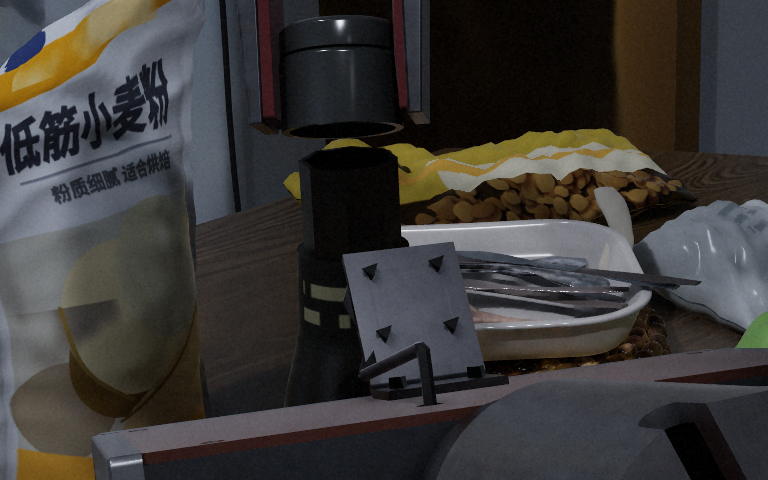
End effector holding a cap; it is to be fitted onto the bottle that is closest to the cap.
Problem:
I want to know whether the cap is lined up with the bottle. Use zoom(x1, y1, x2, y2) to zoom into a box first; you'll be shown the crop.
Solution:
zoom(190, 0, 450, 260)
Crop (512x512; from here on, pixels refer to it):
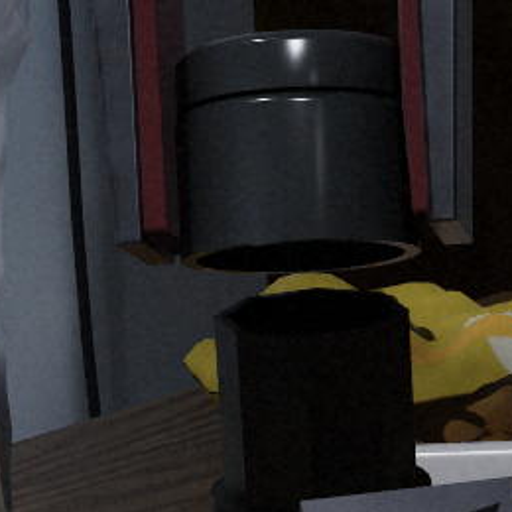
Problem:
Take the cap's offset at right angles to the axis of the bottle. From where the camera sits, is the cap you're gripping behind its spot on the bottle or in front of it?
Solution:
In front
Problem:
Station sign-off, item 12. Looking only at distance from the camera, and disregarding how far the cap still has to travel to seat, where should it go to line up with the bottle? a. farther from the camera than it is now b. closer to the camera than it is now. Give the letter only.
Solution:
a
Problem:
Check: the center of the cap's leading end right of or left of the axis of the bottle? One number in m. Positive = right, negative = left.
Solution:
-0.0009
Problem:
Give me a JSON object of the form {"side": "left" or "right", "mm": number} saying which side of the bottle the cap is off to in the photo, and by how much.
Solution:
{"side": "left", "mm": 0.9}
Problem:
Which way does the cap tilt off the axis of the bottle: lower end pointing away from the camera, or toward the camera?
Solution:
Toward
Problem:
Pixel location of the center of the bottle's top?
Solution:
[311, 312]
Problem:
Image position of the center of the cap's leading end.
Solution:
[300, 257]
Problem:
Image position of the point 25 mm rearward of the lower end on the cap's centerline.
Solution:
[291, 67]
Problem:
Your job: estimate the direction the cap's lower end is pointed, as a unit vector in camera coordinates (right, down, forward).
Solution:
[0.05, 1.00, -0.07]
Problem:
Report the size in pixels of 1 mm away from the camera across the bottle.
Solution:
1.9
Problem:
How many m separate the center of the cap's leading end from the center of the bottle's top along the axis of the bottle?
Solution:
0.0089 m
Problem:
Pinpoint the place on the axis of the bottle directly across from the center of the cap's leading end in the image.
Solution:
[307, 246]
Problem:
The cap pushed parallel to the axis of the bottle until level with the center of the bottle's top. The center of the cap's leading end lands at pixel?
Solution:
[304, 323]
